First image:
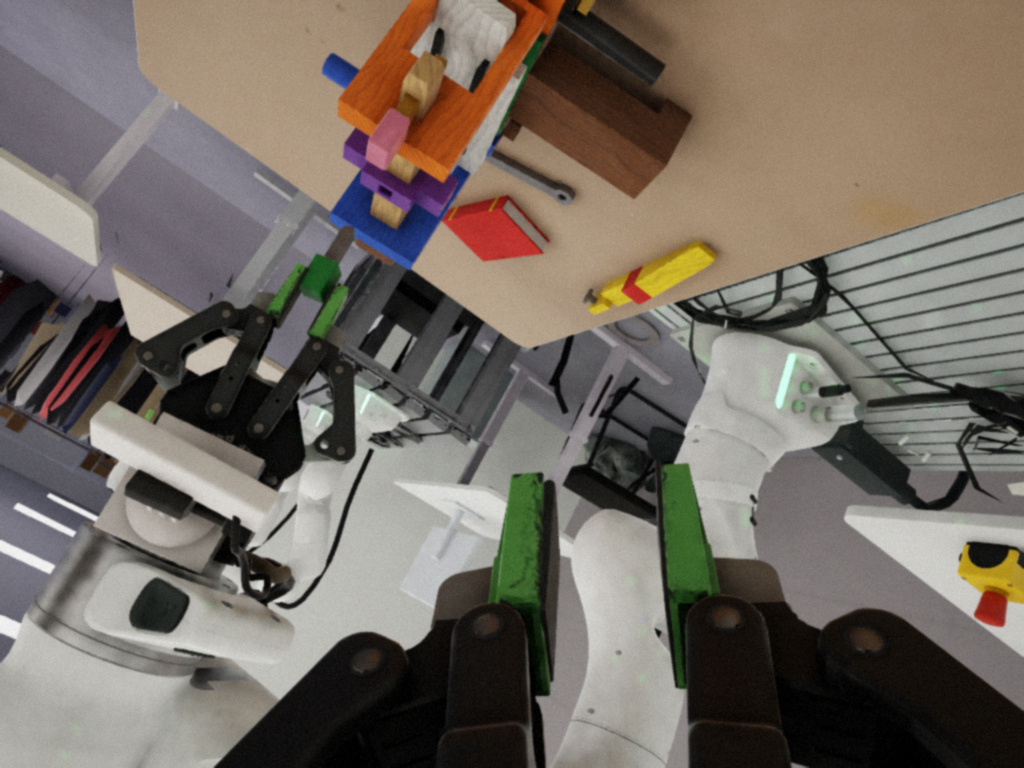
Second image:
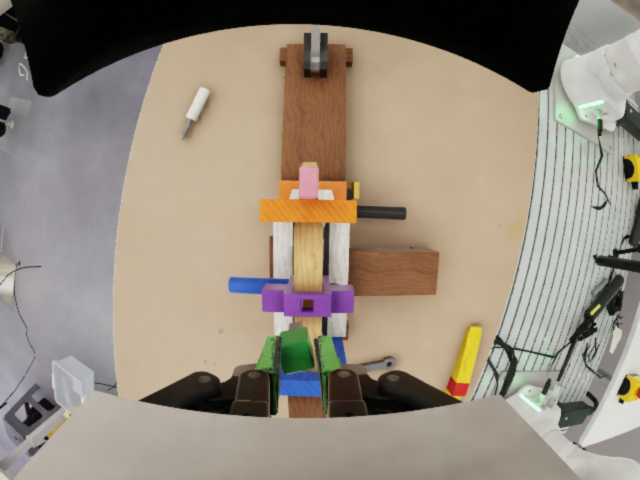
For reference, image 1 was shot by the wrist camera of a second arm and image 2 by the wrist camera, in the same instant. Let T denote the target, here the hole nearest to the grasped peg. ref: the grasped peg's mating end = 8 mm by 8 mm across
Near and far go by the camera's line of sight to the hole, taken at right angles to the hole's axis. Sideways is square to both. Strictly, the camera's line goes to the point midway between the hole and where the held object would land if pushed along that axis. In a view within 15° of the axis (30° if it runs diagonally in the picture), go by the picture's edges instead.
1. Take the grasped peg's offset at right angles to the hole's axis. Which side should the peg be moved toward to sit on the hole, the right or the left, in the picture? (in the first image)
right

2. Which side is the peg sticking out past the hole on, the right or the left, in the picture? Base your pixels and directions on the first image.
left

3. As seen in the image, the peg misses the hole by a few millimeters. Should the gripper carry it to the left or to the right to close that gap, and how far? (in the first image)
To the right, 5 mm

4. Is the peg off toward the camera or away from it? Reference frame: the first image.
away

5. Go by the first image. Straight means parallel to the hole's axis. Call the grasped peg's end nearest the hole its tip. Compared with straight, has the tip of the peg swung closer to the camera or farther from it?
farther

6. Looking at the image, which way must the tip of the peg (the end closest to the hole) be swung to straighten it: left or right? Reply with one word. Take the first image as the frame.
right

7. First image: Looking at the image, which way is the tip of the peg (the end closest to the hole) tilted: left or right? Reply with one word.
left

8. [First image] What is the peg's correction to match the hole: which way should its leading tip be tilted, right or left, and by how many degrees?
Right, 3 degrees

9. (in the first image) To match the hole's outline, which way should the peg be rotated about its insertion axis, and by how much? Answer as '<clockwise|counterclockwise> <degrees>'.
clockwise 14

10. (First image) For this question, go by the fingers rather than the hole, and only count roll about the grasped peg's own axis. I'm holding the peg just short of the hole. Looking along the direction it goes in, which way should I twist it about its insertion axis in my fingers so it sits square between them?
Clockwise
